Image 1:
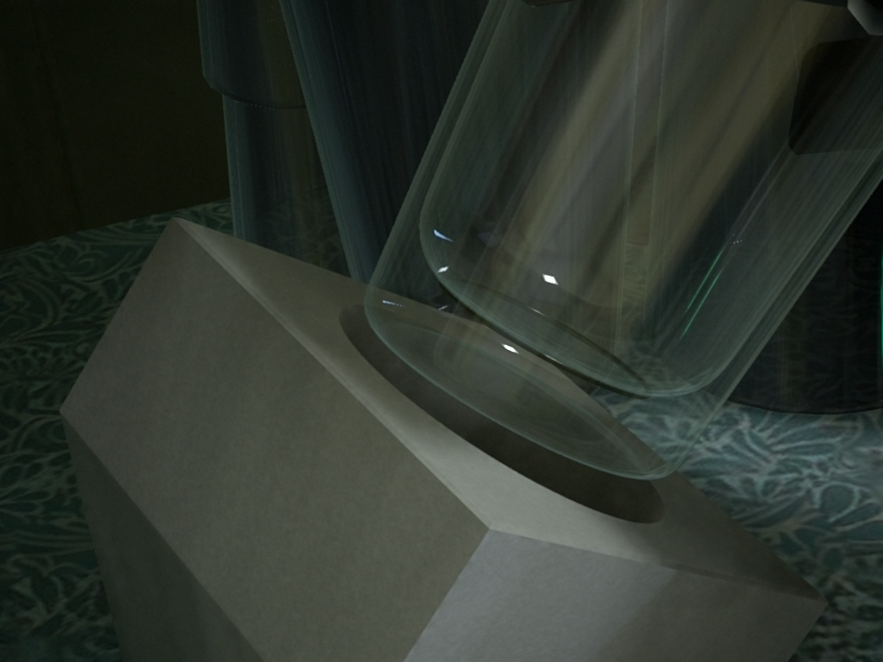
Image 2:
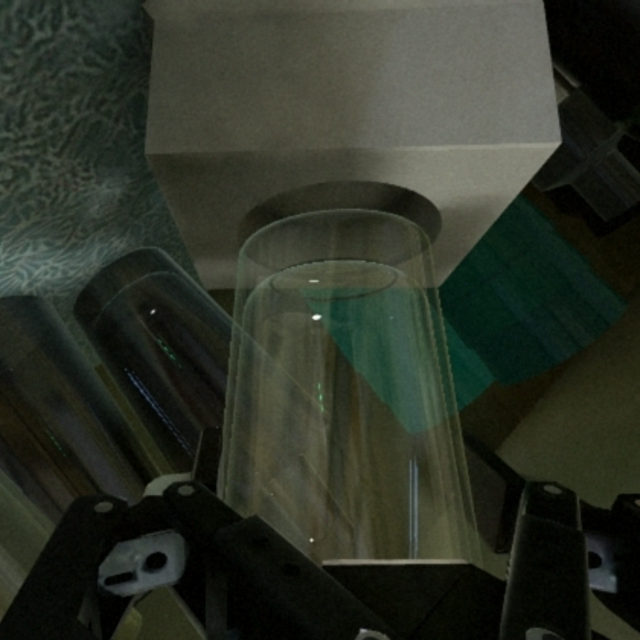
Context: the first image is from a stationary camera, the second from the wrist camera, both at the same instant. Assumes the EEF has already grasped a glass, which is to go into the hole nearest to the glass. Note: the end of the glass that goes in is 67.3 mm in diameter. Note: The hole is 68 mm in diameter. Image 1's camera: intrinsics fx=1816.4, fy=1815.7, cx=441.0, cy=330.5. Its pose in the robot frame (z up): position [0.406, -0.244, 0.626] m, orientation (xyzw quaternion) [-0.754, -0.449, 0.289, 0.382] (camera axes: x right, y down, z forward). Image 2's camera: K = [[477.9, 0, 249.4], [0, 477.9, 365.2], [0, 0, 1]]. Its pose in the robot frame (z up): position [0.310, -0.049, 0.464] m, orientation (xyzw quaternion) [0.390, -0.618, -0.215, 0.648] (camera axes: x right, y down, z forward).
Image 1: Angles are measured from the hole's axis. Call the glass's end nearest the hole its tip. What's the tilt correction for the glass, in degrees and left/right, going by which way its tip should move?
4° left

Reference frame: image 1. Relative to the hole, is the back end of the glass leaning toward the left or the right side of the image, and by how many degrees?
Toward the left side, 4 degrees

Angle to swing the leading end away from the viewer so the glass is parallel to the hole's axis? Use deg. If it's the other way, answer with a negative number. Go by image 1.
1

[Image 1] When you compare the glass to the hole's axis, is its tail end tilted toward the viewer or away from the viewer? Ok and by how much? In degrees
1° away

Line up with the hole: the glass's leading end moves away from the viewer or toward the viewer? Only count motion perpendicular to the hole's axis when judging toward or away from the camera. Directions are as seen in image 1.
toward

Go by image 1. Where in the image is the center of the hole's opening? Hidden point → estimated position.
[503, 409]

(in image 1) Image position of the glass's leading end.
[512, 396]

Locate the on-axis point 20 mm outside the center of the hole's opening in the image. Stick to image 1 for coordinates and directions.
[563, 316]

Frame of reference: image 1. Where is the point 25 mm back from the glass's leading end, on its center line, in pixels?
[579, 274]

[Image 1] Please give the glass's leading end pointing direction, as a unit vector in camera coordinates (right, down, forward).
[-0.47, 0.87, 0.17]

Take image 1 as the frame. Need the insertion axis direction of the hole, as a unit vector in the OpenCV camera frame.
[-0.52, 0.83, 0.20]

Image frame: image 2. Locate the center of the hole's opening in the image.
[335, 238]

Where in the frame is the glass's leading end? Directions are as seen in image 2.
[330, 247]

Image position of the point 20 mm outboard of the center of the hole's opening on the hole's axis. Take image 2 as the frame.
[336, 294]

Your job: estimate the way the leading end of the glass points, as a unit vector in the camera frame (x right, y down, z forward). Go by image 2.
[-0.01, -0.99, 0.15]

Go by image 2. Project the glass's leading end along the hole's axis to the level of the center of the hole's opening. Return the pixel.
[330, 240]

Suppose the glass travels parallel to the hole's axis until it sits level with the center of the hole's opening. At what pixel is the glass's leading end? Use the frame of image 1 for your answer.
[504, 408]
